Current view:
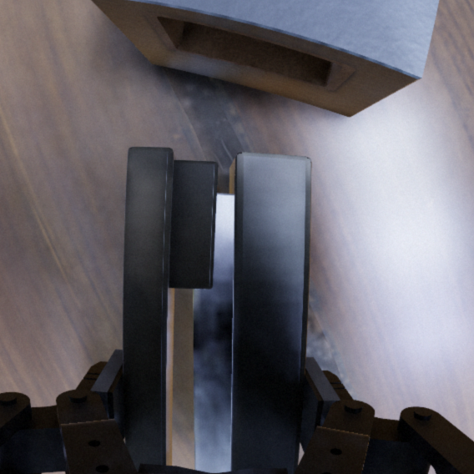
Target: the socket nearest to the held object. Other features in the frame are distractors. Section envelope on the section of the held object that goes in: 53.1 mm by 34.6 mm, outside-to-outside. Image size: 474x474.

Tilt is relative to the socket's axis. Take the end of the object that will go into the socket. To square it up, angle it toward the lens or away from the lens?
Toward the lens
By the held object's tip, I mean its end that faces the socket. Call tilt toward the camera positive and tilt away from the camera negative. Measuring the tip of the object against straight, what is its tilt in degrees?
-7°
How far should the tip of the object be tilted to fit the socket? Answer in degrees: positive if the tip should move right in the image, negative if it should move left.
+13°
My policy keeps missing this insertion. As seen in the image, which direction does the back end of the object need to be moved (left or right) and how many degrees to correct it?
Left, 13 degrees
